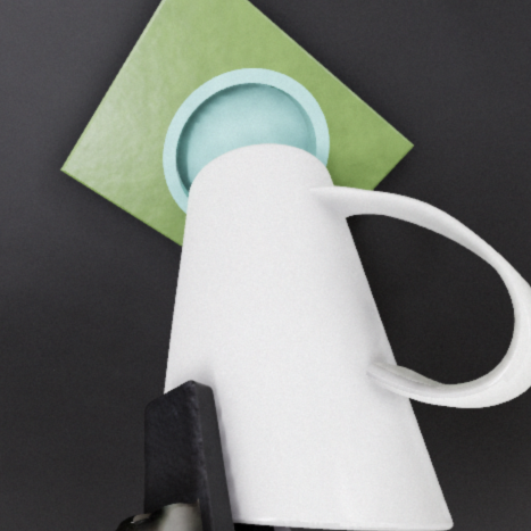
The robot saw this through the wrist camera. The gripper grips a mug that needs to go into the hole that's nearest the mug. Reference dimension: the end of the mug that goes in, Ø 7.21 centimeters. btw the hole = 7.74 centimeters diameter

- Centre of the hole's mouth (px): x=245, y=158
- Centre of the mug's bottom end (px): x=257, y=193
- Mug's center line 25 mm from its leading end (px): x=261, y=234
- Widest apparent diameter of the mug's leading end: 140 px
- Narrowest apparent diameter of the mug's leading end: 89 px
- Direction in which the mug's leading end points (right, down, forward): [0.04, -0.80, 0.60]
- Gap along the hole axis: 18.3 mm
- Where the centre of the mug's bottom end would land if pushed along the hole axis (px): x=250, y=183
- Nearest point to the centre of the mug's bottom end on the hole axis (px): x=252, y=166

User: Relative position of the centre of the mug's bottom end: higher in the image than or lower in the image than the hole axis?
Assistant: Lower

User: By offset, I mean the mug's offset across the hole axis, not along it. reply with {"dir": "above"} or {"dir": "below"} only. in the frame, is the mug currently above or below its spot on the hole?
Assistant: {"dir": "below"}

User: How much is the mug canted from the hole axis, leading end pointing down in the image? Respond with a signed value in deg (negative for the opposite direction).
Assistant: -31

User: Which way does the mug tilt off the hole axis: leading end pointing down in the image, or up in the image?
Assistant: Up

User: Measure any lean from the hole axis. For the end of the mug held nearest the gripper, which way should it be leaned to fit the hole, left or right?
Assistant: right

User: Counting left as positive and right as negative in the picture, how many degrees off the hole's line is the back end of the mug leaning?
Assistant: 3°
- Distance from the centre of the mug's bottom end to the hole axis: 14.5 mm
